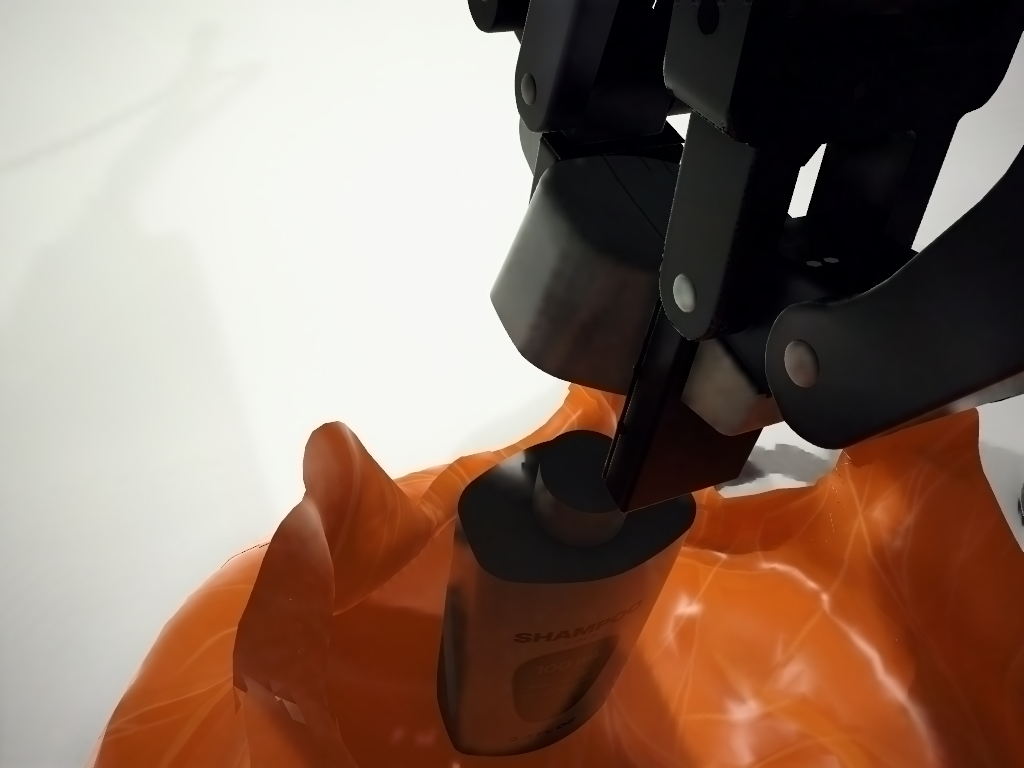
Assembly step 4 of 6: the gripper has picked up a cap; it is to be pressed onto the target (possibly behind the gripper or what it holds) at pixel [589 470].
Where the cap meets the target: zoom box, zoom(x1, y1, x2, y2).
zoom(480, 190, 950, 660)
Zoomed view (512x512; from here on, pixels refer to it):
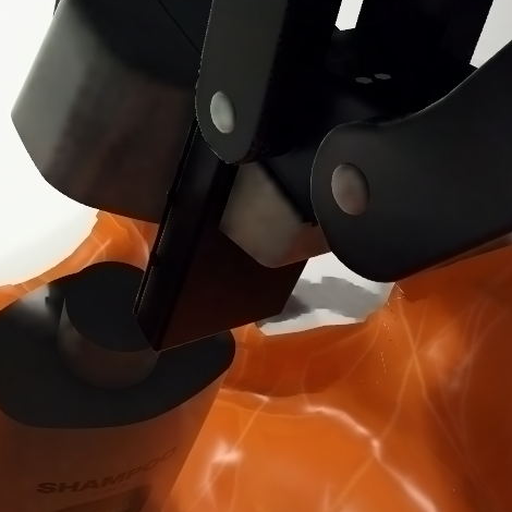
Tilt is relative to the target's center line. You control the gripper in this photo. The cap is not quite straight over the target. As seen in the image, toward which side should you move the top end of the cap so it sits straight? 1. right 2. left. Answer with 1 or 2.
2
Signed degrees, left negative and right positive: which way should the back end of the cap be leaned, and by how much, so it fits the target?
-12.1°
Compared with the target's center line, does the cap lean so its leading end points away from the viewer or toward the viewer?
toward
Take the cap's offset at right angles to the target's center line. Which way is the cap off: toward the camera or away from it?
Away from the camera, 2.4 mm.
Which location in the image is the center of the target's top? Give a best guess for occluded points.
(118, 305)
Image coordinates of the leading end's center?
(163, 152)
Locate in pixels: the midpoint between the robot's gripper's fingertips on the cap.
(147, 224)
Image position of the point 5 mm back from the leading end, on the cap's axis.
(179, 125)
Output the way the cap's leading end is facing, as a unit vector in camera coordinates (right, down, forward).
[-0.36, 0.71, 0.60]
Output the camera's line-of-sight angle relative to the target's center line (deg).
36.4
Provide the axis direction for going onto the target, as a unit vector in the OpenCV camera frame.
[-0.10, 0.64, 0.76]
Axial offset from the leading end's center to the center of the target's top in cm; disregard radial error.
3.40 cm
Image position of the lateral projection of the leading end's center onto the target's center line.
(160, 164)
